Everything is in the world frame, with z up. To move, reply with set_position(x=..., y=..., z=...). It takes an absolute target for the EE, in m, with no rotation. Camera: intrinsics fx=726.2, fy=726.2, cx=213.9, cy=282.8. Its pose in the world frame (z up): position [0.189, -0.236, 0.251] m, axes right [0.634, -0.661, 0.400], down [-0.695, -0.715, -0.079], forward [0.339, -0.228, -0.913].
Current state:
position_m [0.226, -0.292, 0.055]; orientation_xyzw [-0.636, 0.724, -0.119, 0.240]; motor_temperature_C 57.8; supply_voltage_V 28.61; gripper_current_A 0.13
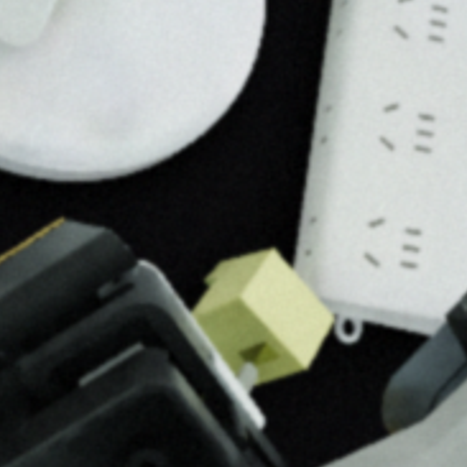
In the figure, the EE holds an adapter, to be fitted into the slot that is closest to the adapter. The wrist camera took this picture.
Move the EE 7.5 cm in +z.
set_position(x=0.226, y=-0.292, z=0.130)
